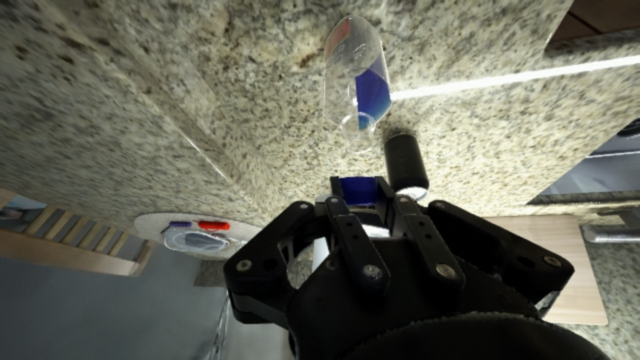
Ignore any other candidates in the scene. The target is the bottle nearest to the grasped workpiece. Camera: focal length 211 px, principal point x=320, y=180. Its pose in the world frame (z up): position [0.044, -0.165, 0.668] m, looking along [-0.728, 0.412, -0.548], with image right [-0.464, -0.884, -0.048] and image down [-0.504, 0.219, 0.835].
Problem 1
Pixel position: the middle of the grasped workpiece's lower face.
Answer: x=356, y=179
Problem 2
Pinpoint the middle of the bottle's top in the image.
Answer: x=358, y=143
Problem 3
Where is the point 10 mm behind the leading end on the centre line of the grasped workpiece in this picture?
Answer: x=357, y=192
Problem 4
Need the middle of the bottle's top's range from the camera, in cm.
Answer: 19.0 cm
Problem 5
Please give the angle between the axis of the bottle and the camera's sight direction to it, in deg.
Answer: 47
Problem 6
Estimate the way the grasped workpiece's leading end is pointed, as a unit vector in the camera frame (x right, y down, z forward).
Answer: [0.00, -0.99, 0.12]
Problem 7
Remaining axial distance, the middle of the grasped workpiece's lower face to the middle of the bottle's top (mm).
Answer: 37.6 mm
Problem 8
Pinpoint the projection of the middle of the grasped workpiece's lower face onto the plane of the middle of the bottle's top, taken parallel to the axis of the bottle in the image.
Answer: x=354, y=142
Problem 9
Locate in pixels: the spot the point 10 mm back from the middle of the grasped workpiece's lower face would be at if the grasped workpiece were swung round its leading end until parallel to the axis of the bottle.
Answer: x=357, y=190
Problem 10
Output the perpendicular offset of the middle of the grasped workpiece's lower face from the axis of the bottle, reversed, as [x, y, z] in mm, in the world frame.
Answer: [-2.5, -2.7, 0.0]
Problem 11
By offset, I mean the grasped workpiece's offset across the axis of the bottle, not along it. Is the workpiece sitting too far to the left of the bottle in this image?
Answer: Yes
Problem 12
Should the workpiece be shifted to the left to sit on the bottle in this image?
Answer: No
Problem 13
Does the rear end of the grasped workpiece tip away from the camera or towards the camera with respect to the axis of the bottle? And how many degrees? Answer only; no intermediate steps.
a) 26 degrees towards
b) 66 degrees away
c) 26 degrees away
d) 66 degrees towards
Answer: c
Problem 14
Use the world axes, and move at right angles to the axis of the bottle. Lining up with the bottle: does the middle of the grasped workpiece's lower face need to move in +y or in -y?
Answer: -y
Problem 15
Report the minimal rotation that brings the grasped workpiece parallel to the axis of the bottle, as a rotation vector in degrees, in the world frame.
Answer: [10, 24, 0]
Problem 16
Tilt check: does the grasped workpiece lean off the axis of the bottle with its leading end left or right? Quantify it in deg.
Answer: 2 degrees right
